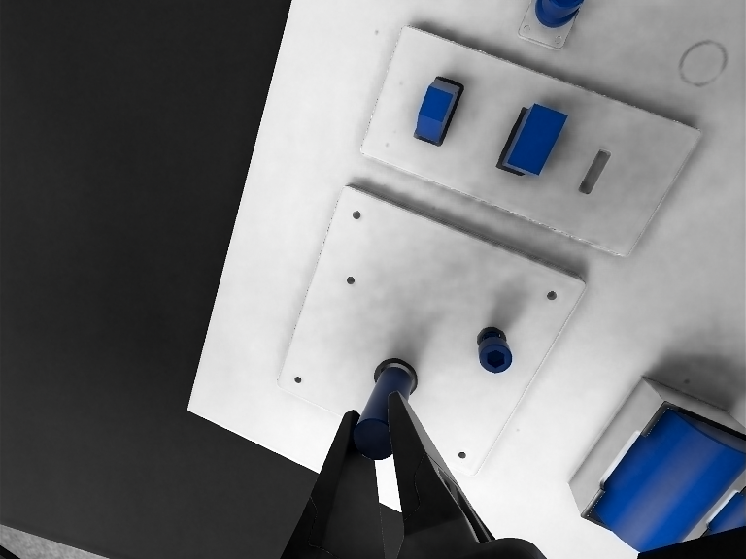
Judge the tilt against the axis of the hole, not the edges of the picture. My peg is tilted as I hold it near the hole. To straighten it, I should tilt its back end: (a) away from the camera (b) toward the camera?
a
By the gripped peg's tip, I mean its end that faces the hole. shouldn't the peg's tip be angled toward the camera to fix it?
yes
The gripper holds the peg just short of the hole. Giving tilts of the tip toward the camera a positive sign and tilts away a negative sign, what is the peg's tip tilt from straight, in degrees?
-5°
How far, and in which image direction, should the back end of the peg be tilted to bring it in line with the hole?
2° to the right
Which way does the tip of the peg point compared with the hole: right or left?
Right
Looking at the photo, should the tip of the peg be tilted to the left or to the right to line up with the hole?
To the left.
